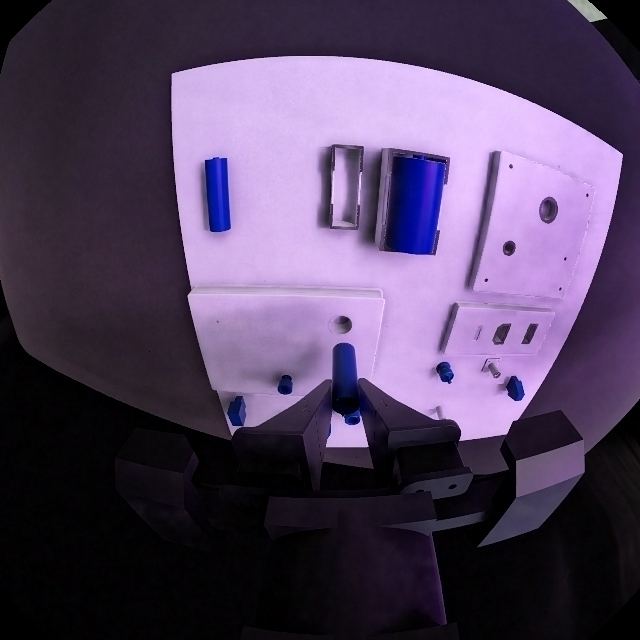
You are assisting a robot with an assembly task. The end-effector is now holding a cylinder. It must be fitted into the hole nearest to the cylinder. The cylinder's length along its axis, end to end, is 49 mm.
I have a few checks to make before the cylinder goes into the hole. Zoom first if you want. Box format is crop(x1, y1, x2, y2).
crop(280, 270, 440, 430)
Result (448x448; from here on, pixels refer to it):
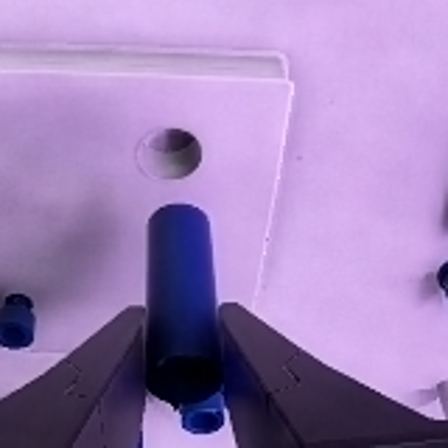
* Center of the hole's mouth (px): (170, 155)
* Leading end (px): (178, 227)
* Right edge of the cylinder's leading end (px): (210, 224)
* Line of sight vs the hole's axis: 34°
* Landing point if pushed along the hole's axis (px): (173, 164)
